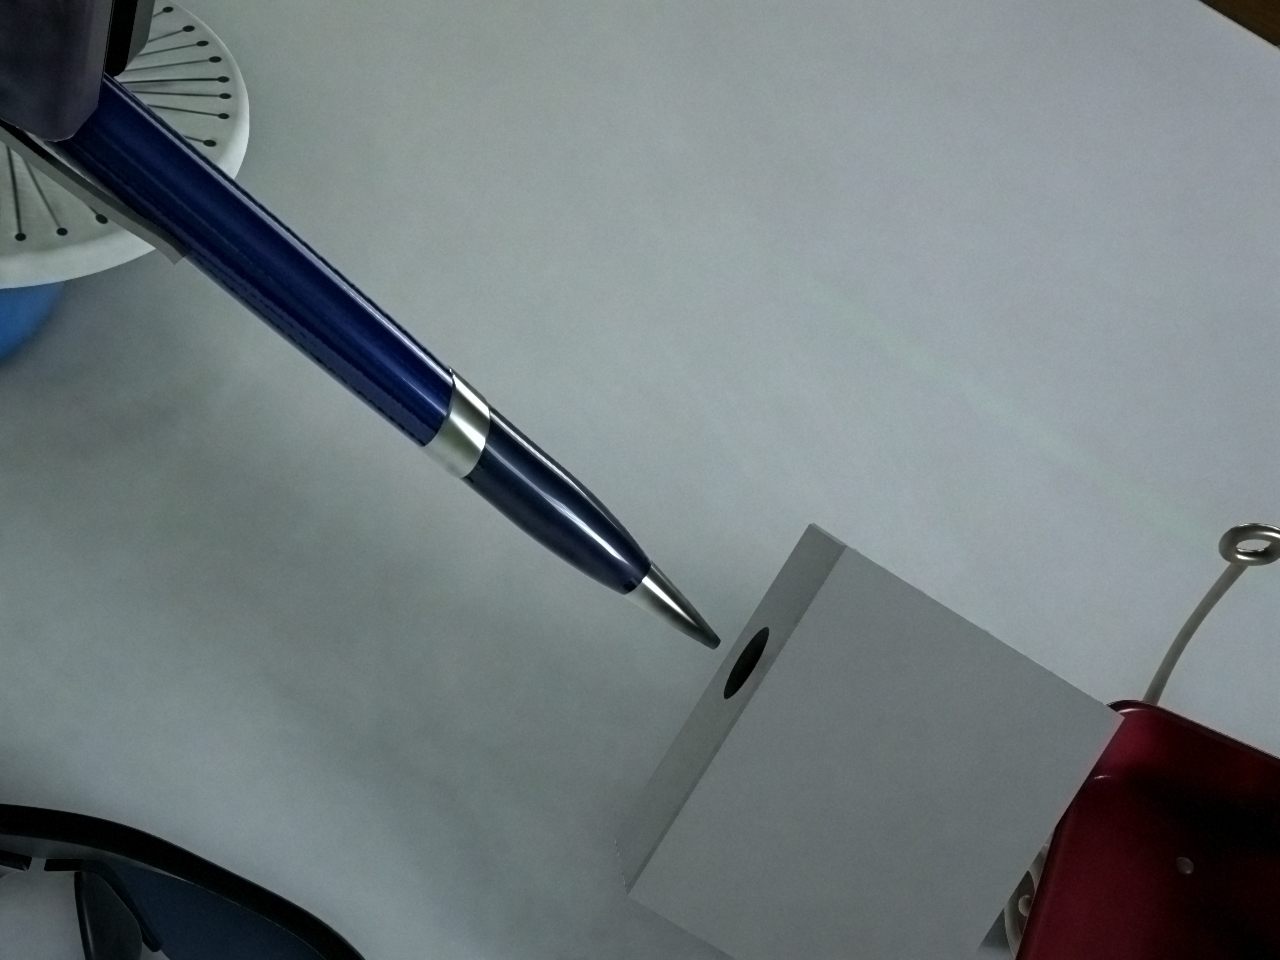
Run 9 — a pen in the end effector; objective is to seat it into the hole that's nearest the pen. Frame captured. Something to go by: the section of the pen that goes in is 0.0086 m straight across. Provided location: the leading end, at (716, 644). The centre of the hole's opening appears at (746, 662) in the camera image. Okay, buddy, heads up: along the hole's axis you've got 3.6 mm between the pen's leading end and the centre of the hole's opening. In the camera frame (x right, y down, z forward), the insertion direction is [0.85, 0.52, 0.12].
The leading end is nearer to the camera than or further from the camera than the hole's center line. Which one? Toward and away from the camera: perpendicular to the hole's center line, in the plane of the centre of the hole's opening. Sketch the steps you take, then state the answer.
Leading end at (716, 644), hole at (746, 662)
Gap along the axis ≈ 3.6 mm
Pushed straight in, it lands at (737, 657)
Its miss has a component of 9.9 px further from the camera
Scale that way ≈ 1.59 px/mm
Offset = 9.9 / 1.59 = 6.2 mm
So: further
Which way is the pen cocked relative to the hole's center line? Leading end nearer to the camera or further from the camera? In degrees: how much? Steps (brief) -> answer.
If it were straight, the pen would be seen about 78° from end-on
It's seen about 64° from end-on
Its tail end leans 78 - 64 = 14° nearer to the camera, so its leading end points further from the camera
So: 14 deg further
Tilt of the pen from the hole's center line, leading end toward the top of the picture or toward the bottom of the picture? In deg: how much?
8 deg down
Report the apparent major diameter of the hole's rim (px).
84
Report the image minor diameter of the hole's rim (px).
19
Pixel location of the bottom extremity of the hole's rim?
(724, 698)
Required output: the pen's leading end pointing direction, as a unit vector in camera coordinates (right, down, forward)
[0.71, 0.61, 0.35]
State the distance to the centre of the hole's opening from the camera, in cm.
24.0 cm
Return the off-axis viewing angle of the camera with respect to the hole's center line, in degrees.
77
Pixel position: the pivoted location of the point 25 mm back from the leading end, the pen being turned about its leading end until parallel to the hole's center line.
(563, 551)
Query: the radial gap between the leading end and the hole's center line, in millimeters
6.2
